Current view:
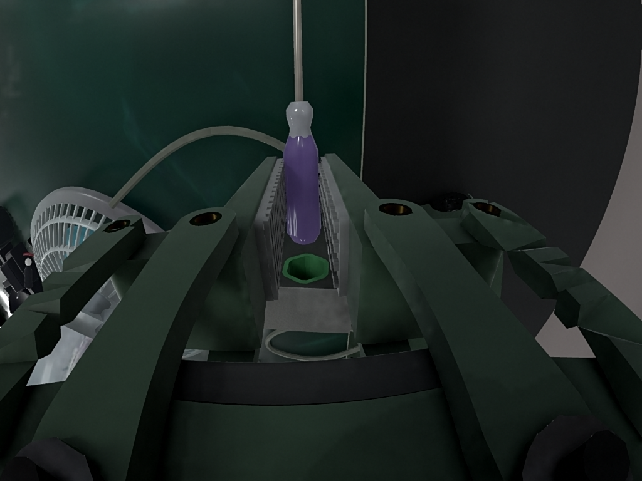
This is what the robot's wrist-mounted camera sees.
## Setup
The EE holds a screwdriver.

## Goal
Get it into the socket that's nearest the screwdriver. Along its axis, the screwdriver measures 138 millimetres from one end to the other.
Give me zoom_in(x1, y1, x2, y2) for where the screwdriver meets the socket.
zoom_in(190, 80, 460, 350)
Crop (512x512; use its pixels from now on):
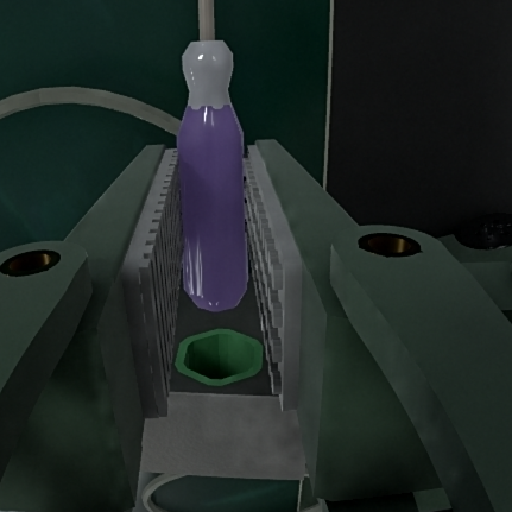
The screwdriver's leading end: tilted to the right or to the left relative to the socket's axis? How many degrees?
right, 1°
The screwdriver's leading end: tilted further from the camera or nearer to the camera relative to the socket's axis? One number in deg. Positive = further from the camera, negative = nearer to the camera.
-8
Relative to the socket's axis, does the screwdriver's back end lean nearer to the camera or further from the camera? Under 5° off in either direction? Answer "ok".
further
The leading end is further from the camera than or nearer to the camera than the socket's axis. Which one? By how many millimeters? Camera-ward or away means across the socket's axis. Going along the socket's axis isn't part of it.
nearer, 11 mm
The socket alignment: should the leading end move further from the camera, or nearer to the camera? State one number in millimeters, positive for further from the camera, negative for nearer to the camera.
11
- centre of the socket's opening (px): (219,355)
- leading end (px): (217,302)
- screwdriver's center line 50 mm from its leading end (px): (208,95)
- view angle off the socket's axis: 51°
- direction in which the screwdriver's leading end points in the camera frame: [0.02, 0.90, 0.43]
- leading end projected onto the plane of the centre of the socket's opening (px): (220,379)
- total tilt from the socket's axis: 8°
